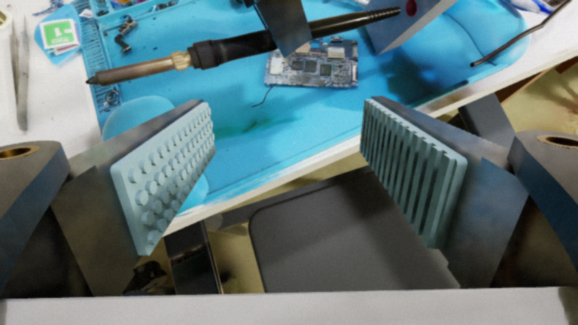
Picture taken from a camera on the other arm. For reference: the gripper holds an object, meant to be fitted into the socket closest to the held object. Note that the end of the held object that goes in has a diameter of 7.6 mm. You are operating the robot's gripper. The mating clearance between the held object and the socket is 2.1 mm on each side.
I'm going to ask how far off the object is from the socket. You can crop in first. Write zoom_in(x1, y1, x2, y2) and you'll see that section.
zoom_in(350, 0, 450, 100)
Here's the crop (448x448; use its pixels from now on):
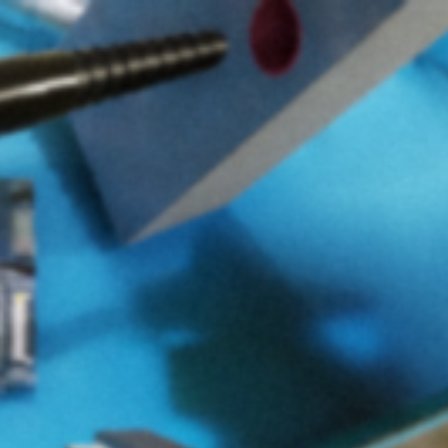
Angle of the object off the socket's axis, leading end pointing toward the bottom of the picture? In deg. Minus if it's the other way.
6
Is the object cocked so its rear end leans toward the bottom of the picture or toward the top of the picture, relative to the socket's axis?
up
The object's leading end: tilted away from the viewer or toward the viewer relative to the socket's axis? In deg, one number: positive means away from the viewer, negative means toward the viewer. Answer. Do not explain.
6
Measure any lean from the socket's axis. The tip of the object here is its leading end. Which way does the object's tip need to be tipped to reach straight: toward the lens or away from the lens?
Toward the lens, by 6°.
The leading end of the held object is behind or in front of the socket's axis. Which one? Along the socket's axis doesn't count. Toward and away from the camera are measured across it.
behind
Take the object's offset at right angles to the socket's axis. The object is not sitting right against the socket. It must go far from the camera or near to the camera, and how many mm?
Near to the camera, by 6.9 mm.
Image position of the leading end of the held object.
(217, 47)
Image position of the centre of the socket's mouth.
(274, 36)
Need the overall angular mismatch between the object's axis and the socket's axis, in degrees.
9 deg
